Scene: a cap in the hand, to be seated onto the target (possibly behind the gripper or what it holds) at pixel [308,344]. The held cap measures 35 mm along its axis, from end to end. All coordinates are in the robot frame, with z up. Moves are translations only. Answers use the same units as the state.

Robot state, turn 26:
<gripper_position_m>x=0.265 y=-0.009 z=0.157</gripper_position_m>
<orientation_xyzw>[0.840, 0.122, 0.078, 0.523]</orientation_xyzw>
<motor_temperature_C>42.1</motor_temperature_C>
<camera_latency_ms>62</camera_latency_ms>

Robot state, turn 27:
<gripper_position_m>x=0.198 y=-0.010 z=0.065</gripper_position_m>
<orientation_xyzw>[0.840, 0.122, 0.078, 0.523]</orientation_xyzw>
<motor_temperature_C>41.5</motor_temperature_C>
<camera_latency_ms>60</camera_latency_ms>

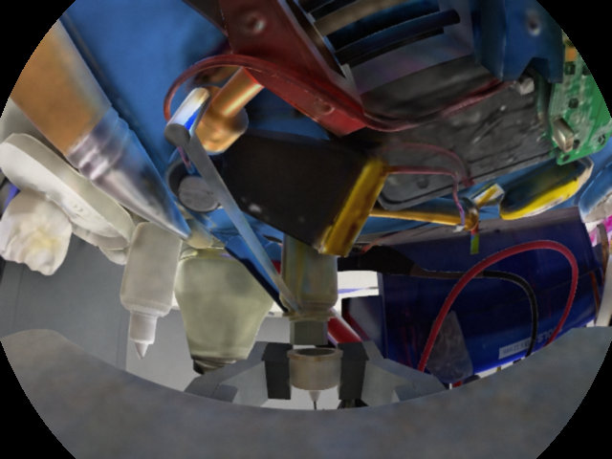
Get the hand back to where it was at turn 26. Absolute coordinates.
x=0.265 y=-0.009 z=0.157

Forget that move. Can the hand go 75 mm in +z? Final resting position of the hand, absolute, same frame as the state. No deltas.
x=0.198 y=-0.010 z=0.140
